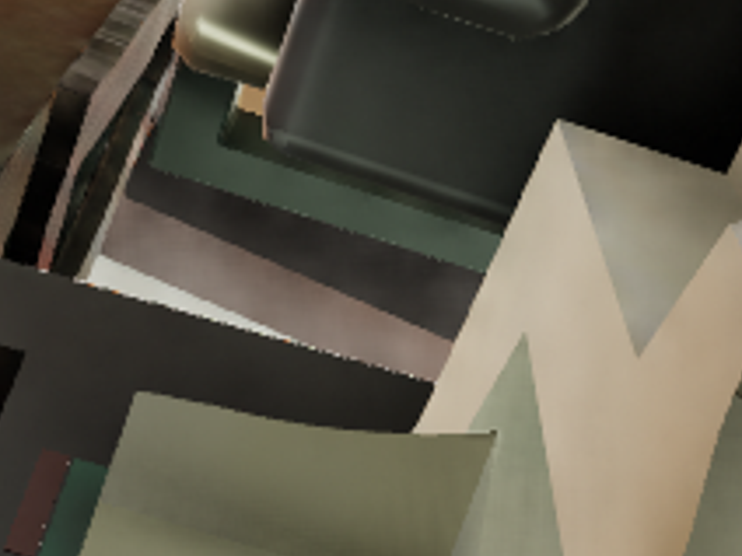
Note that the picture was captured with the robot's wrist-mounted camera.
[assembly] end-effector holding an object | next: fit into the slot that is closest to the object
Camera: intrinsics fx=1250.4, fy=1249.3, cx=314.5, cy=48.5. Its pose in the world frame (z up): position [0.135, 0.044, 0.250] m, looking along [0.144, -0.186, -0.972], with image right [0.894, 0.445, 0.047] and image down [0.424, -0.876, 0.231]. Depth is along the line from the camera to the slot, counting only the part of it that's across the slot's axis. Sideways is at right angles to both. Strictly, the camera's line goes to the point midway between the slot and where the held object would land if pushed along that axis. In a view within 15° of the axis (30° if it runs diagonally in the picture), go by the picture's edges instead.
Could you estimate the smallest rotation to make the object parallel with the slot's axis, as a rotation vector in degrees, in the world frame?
[9, 5, -7]
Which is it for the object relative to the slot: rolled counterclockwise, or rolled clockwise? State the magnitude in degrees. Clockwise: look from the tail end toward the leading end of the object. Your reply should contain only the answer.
Counterclockwise, 1°
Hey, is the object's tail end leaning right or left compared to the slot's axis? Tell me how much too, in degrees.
Left, 12°
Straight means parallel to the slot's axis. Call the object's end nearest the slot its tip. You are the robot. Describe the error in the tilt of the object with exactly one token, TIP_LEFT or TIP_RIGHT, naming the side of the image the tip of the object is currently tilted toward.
TIP_RIGHT
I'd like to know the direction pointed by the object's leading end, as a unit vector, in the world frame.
[0.15, -0.91, -0.38]
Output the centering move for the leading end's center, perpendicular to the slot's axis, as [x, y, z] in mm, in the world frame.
[0.3, 0.3, -0.4]
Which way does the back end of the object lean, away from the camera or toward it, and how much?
Away from the camera, 5 degrees.
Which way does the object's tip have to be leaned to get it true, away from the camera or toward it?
Away
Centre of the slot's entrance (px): (377, 260)
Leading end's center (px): (413, 217)
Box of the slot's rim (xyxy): [122, 113, 603, 407]
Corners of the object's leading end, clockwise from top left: (169, 105), (656, 262), (667, 335), (145, 168)
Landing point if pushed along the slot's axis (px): (375, 262)
